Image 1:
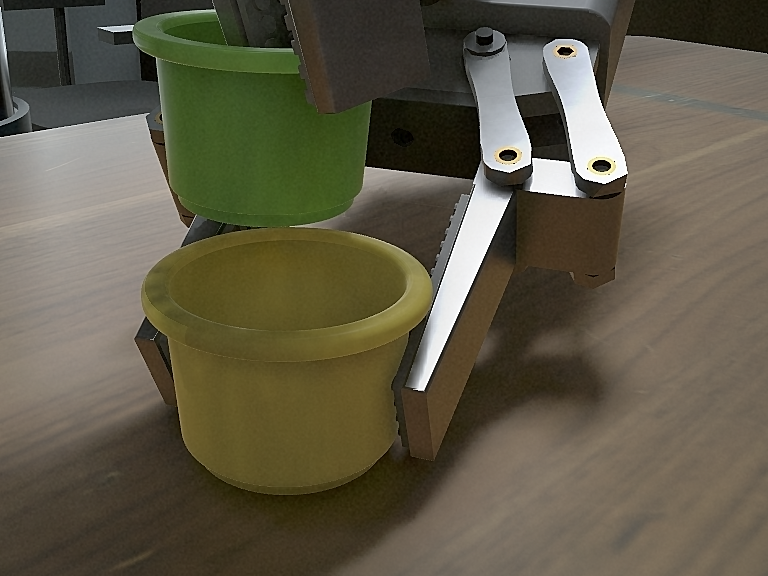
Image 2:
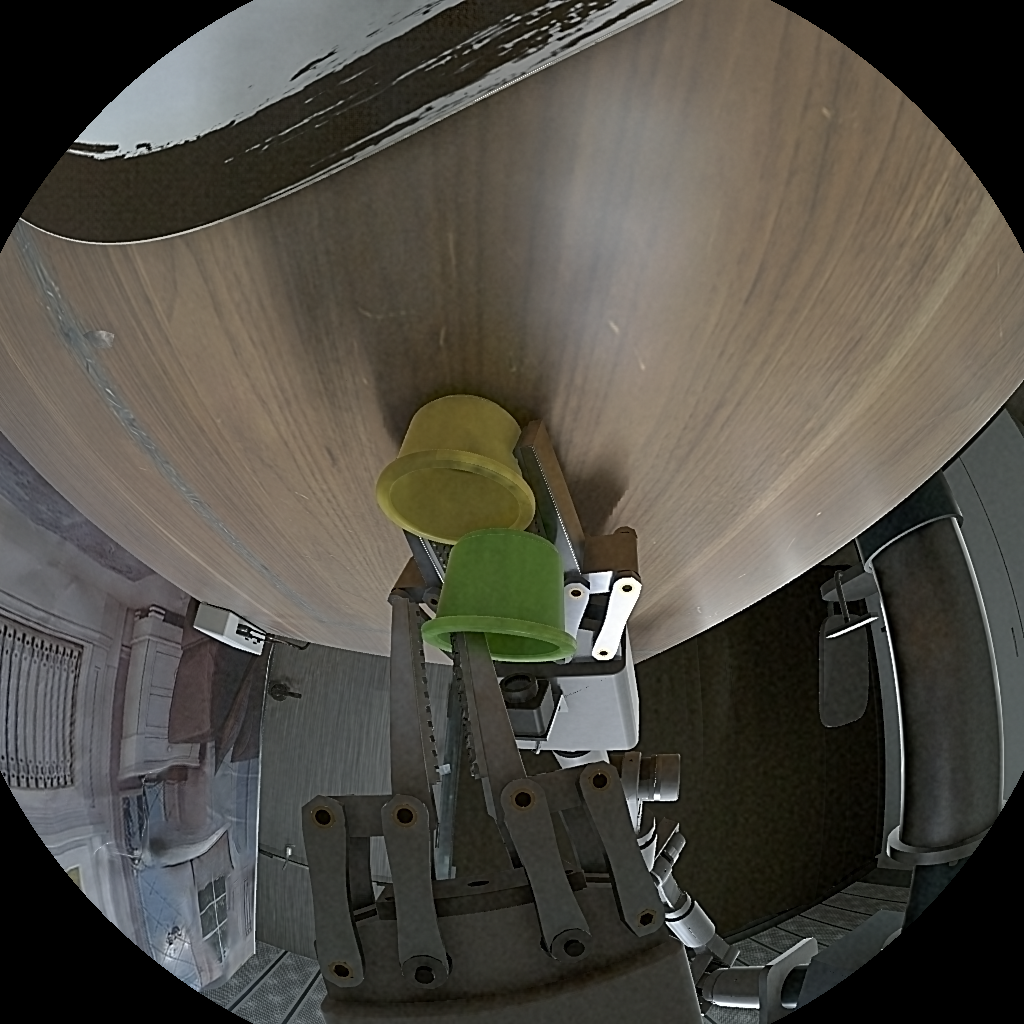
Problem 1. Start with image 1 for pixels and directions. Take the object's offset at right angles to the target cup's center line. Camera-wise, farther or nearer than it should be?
Farther

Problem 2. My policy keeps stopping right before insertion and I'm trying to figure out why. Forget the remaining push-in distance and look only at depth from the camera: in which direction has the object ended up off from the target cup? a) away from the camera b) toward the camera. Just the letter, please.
a

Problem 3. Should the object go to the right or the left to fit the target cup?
It should go to the right.

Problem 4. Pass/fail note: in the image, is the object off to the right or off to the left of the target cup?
Off to the left
